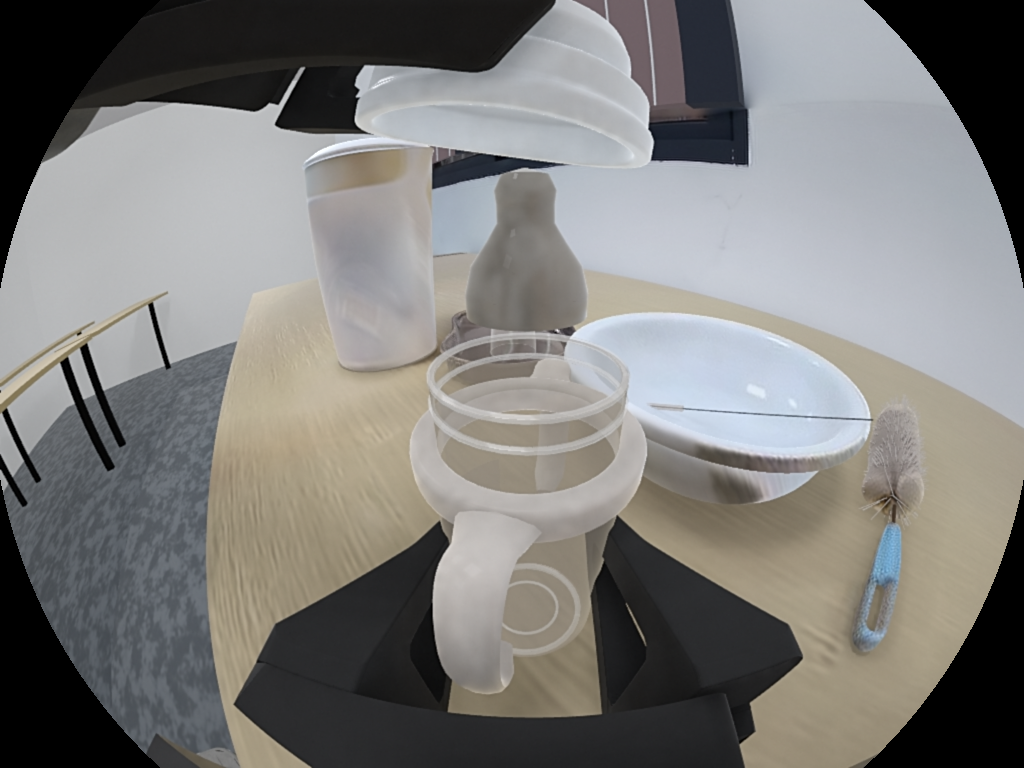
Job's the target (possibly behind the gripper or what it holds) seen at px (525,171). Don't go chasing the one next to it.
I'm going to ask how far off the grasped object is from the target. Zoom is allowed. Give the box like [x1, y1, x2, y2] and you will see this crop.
[330, 0, 740, 410]
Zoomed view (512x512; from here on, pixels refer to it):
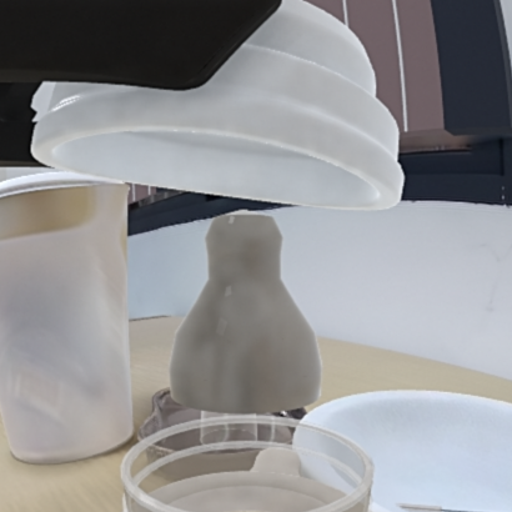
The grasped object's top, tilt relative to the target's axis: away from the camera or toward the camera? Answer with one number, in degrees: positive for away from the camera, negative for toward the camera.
-3
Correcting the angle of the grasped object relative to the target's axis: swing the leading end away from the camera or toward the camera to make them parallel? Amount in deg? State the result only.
toward, 3 deg
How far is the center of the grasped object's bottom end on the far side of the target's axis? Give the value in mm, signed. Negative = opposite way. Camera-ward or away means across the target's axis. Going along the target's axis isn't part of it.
-5.7
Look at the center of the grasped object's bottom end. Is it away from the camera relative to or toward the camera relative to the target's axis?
toward
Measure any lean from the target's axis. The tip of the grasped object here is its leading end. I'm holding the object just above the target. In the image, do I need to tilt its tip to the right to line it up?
Yes
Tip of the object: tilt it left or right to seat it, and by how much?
Right by 10°
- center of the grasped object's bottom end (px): (215, 174)
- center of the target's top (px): (243, 213)
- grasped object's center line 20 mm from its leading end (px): (236, 55)
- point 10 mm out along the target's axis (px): (242, 154)
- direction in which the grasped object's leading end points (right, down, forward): [-0.15, 0.86, 0.48]
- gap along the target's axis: 5.4 mm
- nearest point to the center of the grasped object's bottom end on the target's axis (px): (242, 181)
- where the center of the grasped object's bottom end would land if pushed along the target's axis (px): (216, 209)
